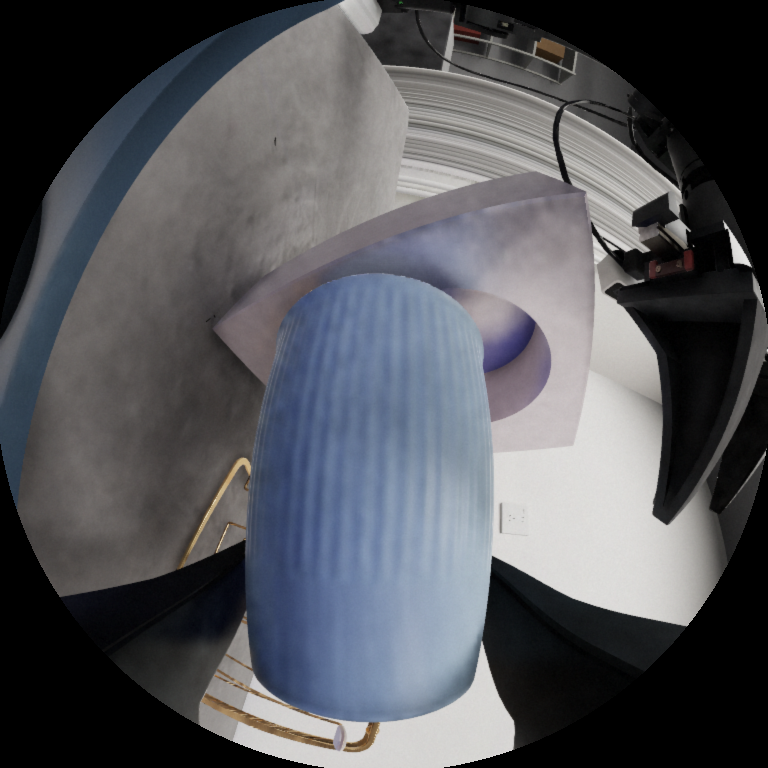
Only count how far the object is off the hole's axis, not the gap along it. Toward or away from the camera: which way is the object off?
Toward the camera

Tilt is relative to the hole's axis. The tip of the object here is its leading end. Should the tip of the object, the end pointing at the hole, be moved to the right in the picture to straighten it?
Yes

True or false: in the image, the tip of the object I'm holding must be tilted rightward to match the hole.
True

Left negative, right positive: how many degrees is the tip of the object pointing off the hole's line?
-12°

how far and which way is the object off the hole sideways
33 mm left

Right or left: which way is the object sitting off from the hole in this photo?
left

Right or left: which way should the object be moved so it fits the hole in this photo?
right
